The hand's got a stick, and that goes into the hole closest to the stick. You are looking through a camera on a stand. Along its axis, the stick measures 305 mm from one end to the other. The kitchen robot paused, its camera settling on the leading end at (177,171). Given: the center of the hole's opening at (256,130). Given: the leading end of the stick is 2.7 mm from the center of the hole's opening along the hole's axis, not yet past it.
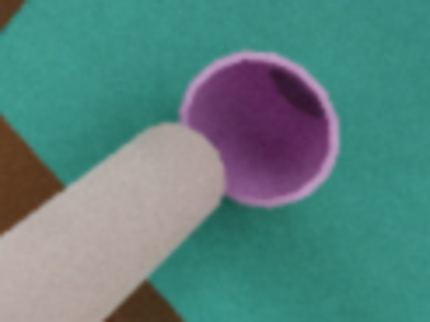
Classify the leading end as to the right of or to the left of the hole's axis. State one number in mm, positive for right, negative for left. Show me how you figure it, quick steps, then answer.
Leading end at (177,171), hole at (256,130)
Gap along the axis ≈ 2.7 mm
Pushed straight in, it lands at (187,162)
Its miss has a component of 69.0 px left
Scale that way ≈ 9.21 px/mm
Offset = 69.0 / 9.21 = 7.5 mm
Answer: -7.5
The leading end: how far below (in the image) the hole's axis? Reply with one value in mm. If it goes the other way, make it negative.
5.0
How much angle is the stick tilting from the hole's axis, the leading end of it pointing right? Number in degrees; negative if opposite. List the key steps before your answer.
Leading end at (177,171)
20 mm back along its center line: (91,246)
If it were straight, that would be at (90,250)
The difference has a component of 1.4 px right
At about 10.33 px/mm, that's 1.4 / 10.33 = 0.1 mm
Its rear end leans asin(0.1 / 20) = 0° that way
Answer: 0
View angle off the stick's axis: 30°
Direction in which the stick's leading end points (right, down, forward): [0.47, -0.20, 0.86]
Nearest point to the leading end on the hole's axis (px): (247,138)
